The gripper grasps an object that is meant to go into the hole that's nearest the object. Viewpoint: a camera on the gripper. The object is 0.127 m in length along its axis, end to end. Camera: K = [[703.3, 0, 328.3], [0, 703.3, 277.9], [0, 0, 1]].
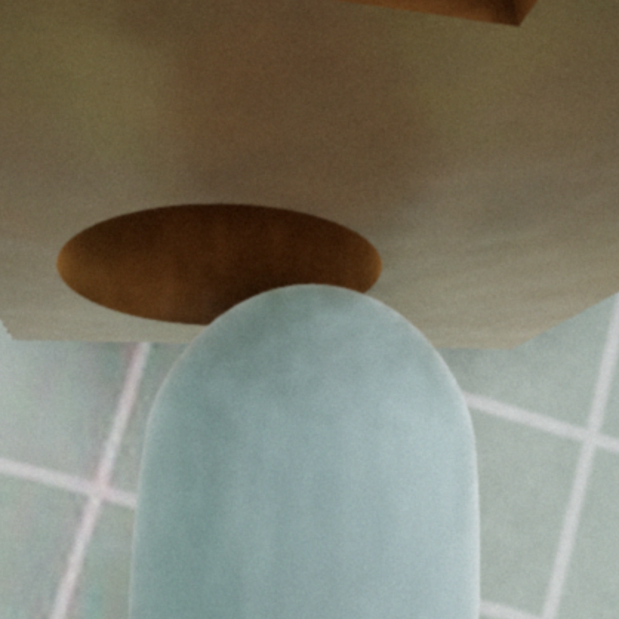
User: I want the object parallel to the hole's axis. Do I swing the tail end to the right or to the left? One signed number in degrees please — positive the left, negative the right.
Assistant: -4
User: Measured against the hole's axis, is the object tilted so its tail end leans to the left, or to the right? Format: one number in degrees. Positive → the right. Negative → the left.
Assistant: -4
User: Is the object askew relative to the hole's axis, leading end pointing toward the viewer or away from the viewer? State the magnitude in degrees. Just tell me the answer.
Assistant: 4 deg toward
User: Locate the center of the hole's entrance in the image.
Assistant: [225, 277]
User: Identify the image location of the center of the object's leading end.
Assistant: [316, 289]
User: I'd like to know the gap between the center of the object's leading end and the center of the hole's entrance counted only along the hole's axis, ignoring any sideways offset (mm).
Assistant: 1.4
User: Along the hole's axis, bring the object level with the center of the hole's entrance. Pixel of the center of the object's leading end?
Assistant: [316, 276]
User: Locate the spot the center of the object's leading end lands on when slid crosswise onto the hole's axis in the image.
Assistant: [225, 291]
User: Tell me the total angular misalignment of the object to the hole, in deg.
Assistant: 6
